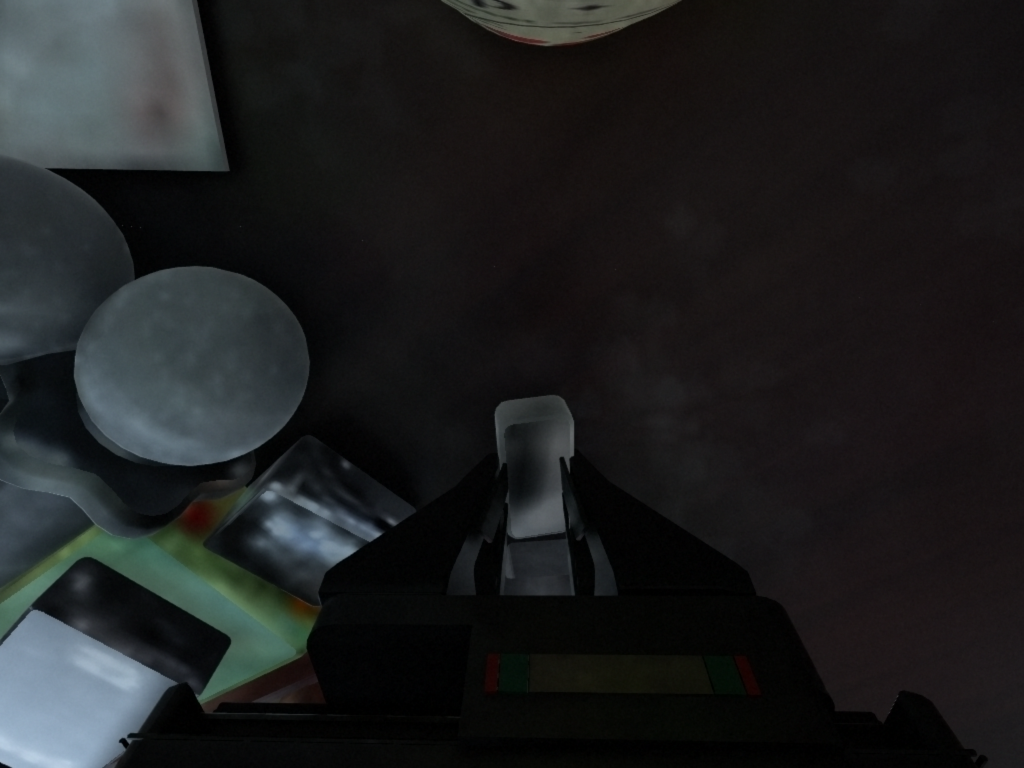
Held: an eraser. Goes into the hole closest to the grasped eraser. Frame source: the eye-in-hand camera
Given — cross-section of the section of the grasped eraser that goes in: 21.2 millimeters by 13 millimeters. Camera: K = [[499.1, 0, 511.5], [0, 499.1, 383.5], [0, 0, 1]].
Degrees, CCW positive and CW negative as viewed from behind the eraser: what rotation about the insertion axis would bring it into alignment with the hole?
-10°
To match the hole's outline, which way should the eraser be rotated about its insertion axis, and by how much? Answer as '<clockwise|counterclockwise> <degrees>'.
clockwise 10
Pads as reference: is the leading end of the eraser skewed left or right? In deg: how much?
1 deg right
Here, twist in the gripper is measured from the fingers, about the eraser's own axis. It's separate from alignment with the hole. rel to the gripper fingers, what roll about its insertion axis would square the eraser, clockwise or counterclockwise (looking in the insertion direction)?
clockwise
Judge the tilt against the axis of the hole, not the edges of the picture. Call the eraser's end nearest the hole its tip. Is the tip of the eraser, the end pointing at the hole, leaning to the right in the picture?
No
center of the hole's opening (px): (541, 557)
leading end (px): (537, 523)
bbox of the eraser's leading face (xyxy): [505, 506, 571, 542]
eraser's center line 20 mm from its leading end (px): (535, 471)
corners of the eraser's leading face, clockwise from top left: (505, 514), (562, 506), (571, 533), (510, 542)
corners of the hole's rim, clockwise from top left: (507, 543), (576, 538), (579, 574), (505, 578)
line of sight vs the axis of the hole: 45 deg
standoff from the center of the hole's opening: 15 mm
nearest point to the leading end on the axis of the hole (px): (536, 523)
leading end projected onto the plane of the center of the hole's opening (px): (542, 558)
